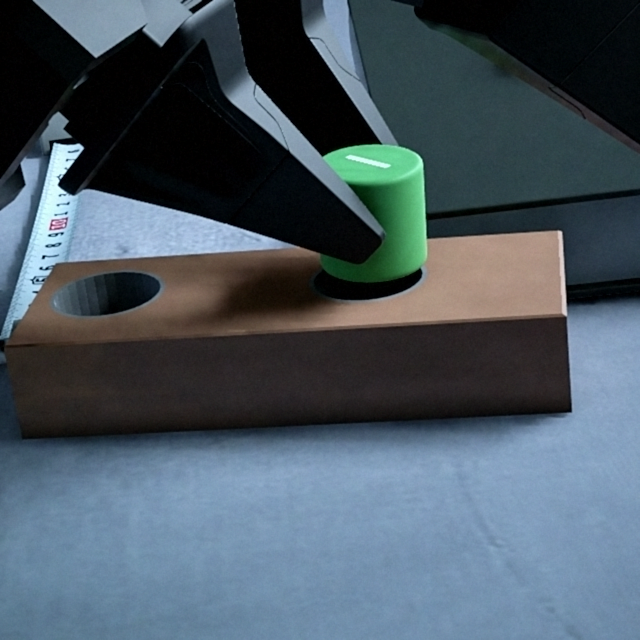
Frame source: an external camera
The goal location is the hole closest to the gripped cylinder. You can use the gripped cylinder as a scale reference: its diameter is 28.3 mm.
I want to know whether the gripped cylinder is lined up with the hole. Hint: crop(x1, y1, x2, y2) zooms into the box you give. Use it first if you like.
crop(270, 110, 470, 310)
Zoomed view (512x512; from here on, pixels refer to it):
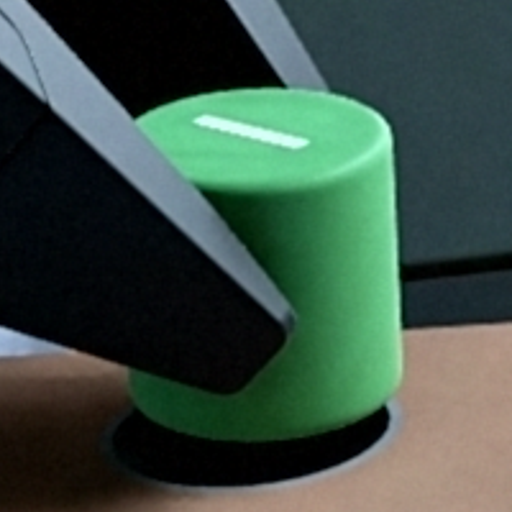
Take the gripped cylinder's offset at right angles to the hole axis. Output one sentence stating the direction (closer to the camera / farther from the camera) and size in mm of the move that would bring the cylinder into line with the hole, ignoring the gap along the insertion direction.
Move it 2.3 mm closer to the camera.
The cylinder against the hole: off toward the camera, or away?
away
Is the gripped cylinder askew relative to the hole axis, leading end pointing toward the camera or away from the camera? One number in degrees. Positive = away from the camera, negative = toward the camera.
1
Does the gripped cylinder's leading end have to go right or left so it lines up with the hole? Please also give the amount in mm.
left, 2.0 mm
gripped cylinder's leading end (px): [265, 389]
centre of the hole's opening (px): [250, 429]
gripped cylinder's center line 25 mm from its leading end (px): [252, 164]
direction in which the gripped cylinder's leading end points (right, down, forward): [0.07, 0.90, 0.43]
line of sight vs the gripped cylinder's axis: 66 deg
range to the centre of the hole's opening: 46.1 cm
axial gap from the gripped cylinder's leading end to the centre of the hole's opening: 3.3 mm
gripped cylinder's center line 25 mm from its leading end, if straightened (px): [241, 163]
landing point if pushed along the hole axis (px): [268, 418]
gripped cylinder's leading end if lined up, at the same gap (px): [247, 399]
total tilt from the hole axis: 3 deg
